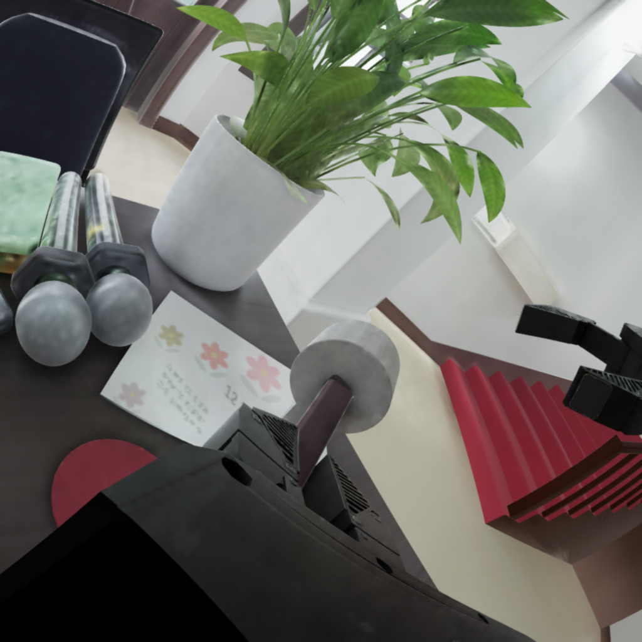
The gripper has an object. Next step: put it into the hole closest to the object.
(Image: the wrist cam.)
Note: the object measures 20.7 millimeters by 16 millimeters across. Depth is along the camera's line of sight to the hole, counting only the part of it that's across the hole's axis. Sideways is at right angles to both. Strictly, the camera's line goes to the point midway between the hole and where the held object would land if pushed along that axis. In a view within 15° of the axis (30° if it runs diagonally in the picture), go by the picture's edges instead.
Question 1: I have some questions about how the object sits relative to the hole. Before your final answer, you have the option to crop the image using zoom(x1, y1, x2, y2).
zoom(260, 350, 390, 480)
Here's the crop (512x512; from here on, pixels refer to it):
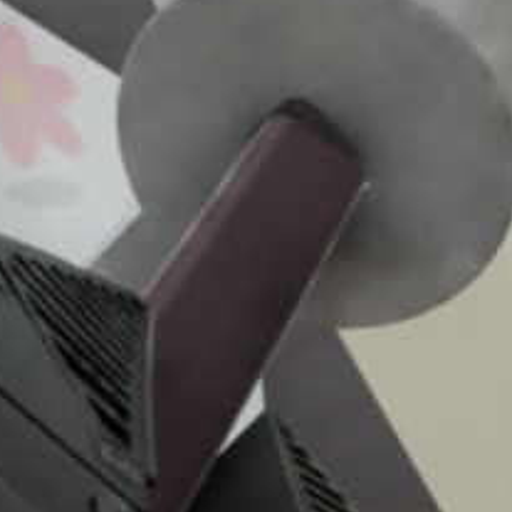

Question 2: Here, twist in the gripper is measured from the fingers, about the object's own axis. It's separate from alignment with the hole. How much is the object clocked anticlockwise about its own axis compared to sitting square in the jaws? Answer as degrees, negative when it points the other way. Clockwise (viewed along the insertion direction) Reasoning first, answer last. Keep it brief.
Across its leading end, its midline runs from (255, 136) to (350, 203)
Square in the fingers, that would run from (260, 130) to (344, 208)
So it's rolled about 9° anticlockwise
So: 9

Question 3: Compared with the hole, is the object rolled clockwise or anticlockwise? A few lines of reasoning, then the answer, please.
Across its leading end, its midline runs from (255, 136) to (350, 203)
Matched to the hole, that would run from (261, 129) to (343, 209)
So it's rolled about 11° anticlockwise
So: Anticlockwise

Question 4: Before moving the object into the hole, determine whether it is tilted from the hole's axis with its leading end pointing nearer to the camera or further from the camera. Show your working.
If it were straight, the object would be seen about 33° from end-on
It's seen about 38° from end-on
Its rear end leans 38 - 33 = 5° further from the camera, so its leading end points nearer to the camera
So: Nearer

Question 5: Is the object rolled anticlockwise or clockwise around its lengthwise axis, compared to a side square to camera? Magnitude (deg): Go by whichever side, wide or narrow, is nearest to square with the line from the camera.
Clockwise, 6°
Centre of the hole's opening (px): (308, 157)
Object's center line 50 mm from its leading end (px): (193, 346)
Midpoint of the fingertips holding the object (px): (142, 432)
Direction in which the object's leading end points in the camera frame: [0.36, -0.34, 0.87]
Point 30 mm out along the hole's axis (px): (256, 241)
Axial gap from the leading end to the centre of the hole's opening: 5.6 mm
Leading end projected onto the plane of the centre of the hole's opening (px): (311, 155)
